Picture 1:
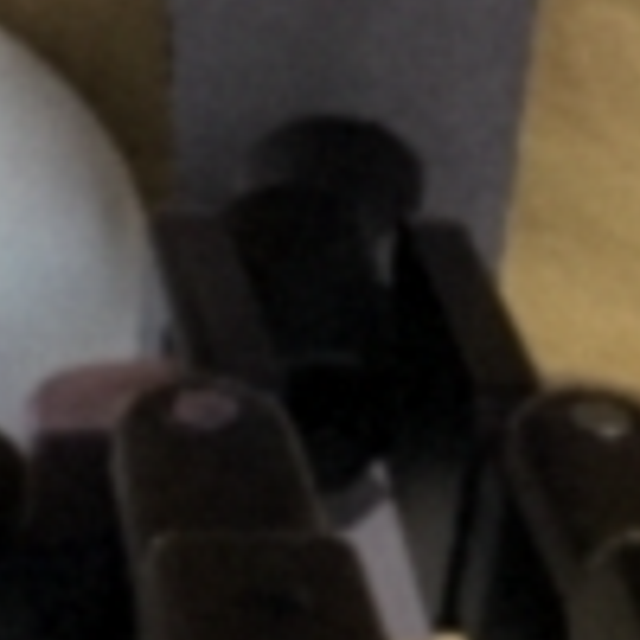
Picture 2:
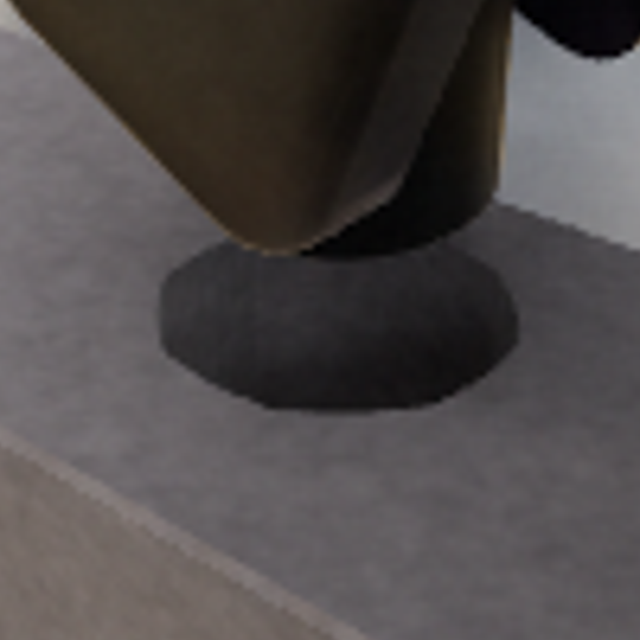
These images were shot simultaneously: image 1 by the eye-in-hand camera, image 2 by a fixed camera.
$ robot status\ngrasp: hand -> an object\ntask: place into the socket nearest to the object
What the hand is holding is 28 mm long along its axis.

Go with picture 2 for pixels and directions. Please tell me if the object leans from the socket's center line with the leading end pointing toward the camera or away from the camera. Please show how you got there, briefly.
If it were straight, the object would be seen about 63° from end-on
It's seen about 58° from end-on
Its rear end leans 63 - 58 = 5° toward the camera, so its leading end points away from the camera
Answer: Away
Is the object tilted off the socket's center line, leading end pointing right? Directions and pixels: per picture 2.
Yes
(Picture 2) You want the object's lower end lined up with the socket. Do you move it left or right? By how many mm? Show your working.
Leading end at (350, 176), socket at (335, 307)
Gap along the axis ≈ 5.1 mm
Pushed straight in, it lands at (348, 262)
Its miss has a component of 11.5 px right
Scale that way ≈ 19.33 px/mm
Offset = 11.5 / 19.33 = 0.6 mm
Answer: 0.6 mm left
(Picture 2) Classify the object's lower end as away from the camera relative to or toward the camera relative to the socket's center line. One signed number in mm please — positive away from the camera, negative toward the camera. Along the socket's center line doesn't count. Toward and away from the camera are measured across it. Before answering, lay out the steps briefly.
Picture 2: leading end at (350, 176), socket at (335, 307)
Picture 1: leading end at (288, 237), socket at (332, 184)
Let g be the gap along the axis, d the offset away from picture 2's camera, and s the offset to the right in picture 2
s ≈ 0.6 mm
In picture 2 it looks 6.7 mm out along the axis: 0.85 g + 0.52 d = 6.7
In picture 1 it looks -4.1 mm across the axis (right is positive): -0.81 d - 0.58 s = -4.1
Solving: g = 5.0 mm, d = 4.6 mm
Answer: 4.6
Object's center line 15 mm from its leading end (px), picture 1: (303, 356)
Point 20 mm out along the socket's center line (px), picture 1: (328, 342)
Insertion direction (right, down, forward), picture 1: [0.15, -0.77, 0.61]
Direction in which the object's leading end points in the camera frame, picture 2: [0.08, 0.88, 0.47]
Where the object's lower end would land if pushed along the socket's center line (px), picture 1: (290, 199)
